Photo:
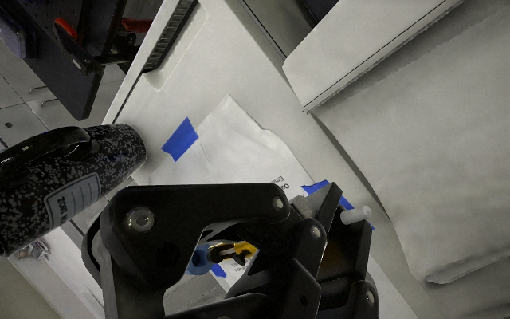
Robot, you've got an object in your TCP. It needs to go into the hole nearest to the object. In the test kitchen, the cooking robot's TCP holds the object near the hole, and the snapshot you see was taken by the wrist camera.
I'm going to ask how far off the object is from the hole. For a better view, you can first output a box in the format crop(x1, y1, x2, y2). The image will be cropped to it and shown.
crop(160, 210, 260, 310)
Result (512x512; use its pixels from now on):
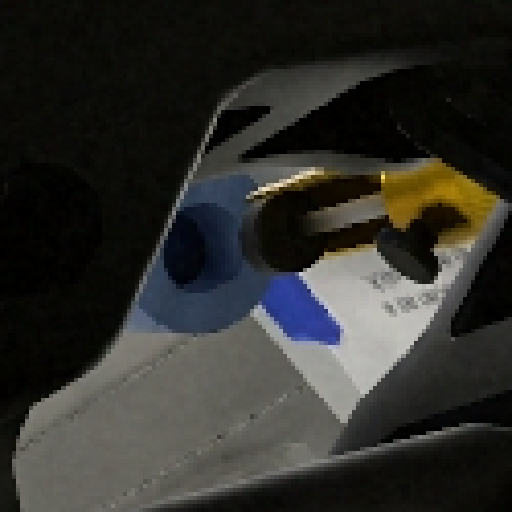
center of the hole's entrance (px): (204, 247)
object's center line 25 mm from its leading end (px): (325, 217)
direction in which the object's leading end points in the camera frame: [-0.49, 0.39, 0.78]
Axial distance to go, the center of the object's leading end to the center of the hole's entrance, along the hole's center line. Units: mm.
Hard to tell from this far: about 11 to 45 mm. A closer look would help.
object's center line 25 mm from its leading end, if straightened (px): (323, 225)
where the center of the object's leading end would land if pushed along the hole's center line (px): (213, 239)
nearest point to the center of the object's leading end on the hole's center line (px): (267, 239)
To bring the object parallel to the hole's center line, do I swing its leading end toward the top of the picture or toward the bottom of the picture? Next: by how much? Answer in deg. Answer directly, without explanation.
3° up
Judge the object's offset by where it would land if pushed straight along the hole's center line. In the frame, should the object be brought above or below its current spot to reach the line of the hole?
Below
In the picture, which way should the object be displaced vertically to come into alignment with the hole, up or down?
Down
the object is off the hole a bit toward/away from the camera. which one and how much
away, 2.0 mm
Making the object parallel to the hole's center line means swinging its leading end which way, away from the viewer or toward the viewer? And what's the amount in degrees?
1° away
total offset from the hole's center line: 2.5 mm
